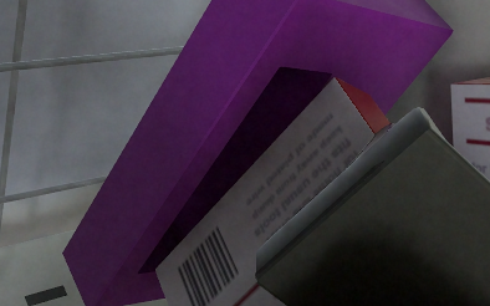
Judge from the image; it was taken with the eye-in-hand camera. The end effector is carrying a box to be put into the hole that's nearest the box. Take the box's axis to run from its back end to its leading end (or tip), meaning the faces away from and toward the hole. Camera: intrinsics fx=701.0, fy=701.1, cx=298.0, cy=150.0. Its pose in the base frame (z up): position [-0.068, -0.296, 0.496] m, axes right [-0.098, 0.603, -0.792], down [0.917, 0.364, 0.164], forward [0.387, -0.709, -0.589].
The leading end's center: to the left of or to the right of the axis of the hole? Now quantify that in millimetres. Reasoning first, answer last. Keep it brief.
Leading end at (257, 185), hole at (228, 180)
Gap along the axis ≈ 4.9 mm
Pushed straight in, it lands at (247, 169)
Its miss has a component of 21.9 px to the right
Scale that way ≈ 4.28 px/mm
Offset = 21.9 / 4.28 = 5.1 mm
So: right, 5.1 mm

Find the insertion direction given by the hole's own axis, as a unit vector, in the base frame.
[-0.43, -0.90, 0.00]

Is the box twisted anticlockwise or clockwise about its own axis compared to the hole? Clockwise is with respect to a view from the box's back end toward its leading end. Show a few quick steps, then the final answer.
Across its leading end, its midline runs from (174, 272) to (352, 85)
Matched to the hole, that would run from (193, 273) to (334, 78)
So it's rolled about 10° clockwise
So: clockwise

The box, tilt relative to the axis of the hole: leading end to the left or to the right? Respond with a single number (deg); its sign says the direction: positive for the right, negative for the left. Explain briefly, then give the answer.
Leading end at (257, 185)
10 mm back along its center line: (274, 217)
If it were straight, that would be at (278, 218)
The difference has a component of 3.3 px to the left
At about 4.47 px/mm, that's 3.3 / 4.47 = 0.7 mm
Its back end leans asin(0.7 / 10) = 4° that way, so its leading end points to the right
So: 4

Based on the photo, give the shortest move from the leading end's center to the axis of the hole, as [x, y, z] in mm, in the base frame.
[2.3, -1.1, 4.4]

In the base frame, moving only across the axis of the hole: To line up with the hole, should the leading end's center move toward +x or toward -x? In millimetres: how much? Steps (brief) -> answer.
Move to the right ≈ -5.1 mm, along [-0.53, 0.25, -0.81]
Move further from the camera ≈ -0.5 mm, along [0.73, -0.35, -0.59]
x: -5.1 × -0.53 + -0.5 × 0.73 = 2.3 mm
So: +x, 2.3 mm

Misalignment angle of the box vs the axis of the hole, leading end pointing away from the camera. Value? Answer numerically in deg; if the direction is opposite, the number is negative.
7

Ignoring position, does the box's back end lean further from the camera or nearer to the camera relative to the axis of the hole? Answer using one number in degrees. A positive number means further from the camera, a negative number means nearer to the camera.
-7

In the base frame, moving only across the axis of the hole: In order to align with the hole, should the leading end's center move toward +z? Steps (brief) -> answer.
Move to the right ≈ -5.1 mm, along [-0.53, 0.25, -0.81]
Move further from the camera ≈ -0.5 mm, along [0.73, -0.35, -0.59]
z: -5.1 × -0.81 + -0.5 × -0.59 = 4.4 mm
So: yes

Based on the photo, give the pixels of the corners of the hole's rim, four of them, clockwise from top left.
(280, 66), (332, 73), (189, 266), (136, 274)

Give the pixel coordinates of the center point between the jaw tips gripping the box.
(286, 256)

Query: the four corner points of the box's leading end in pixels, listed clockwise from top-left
(334, 75), (369, 93), (194, 274), (153, 269)

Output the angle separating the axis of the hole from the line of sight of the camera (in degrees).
60°
